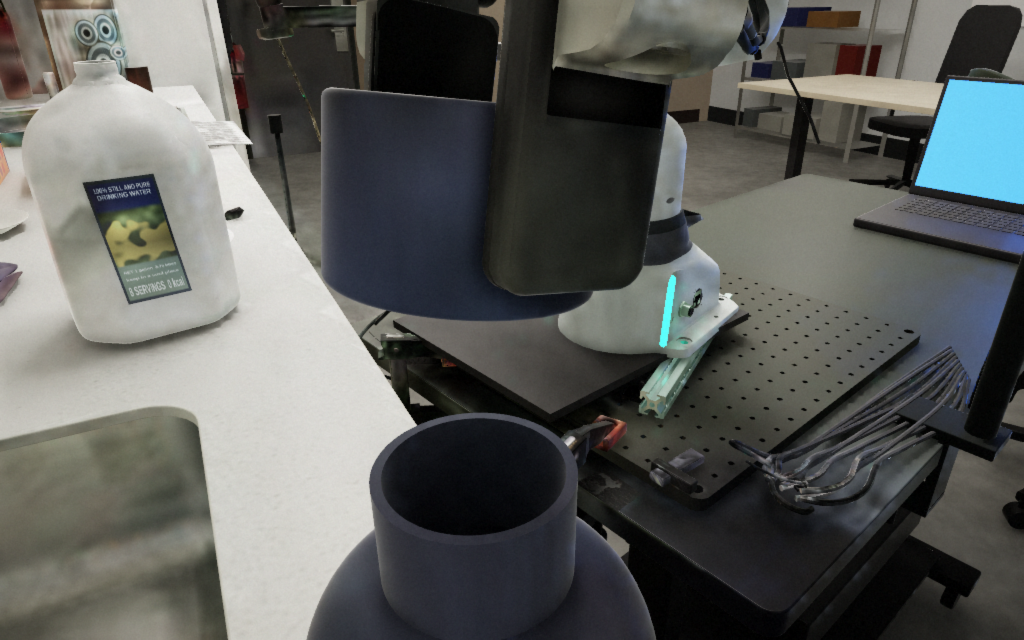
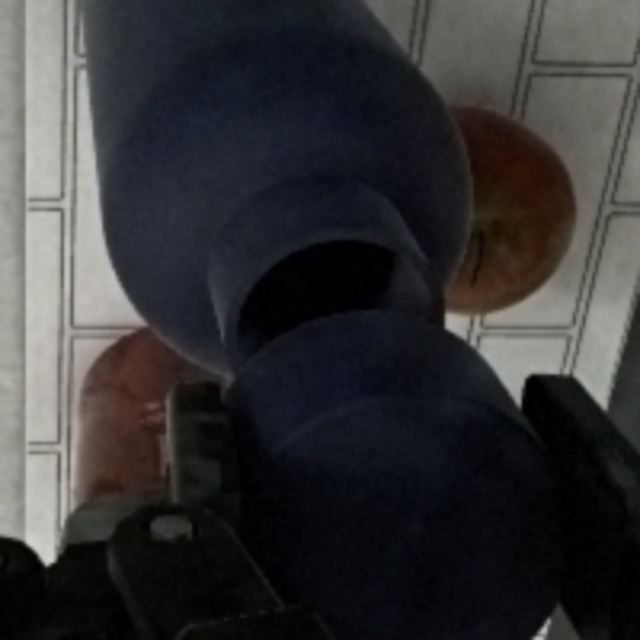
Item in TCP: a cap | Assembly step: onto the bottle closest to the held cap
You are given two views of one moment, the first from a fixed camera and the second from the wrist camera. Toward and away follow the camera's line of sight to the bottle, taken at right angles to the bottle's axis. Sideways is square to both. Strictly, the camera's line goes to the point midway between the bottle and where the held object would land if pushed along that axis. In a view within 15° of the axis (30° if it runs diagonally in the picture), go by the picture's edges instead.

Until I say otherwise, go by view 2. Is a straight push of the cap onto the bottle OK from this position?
No. Tilt the cap's tail end 9 deg away from the camera, pivoting on its leading end. Shift the cap 3.2 mm right and 1.9 mm away from the camera. Then guide it straight on.
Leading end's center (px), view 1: (459, 281)
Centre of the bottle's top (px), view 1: (474, 469)
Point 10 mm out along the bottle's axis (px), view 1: (472, 421)
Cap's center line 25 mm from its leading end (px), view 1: (470, 117)
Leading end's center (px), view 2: (360, 450)
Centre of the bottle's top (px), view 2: (335, 329)
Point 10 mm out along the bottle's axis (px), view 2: (348, 361)
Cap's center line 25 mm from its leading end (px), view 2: (395, 546)
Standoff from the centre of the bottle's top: 34.2 mm
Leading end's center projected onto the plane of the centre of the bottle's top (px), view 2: (313, 327)
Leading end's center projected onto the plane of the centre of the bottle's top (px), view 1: (467, 457)
